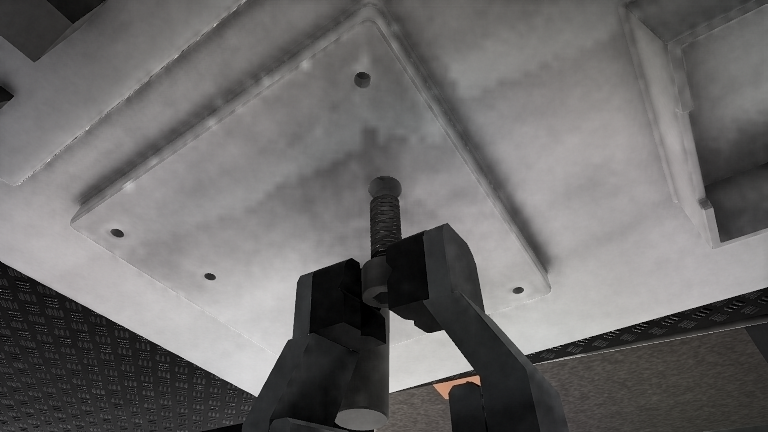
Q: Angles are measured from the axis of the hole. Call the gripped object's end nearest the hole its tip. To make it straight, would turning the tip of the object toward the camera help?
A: No
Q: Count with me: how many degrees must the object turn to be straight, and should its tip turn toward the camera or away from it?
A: 11 degrees, away from the camera.
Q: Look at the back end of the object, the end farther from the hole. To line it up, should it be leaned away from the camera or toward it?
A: Toward it
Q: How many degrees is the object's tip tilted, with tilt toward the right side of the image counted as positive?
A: -3°
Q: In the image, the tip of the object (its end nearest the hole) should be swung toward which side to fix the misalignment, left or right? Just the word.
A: right
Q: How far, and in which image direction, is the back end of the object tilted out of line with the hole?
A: 3° to the right
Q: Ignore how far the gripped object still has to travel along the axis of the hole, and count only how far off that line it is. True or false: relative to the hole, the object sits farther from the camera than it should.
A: True
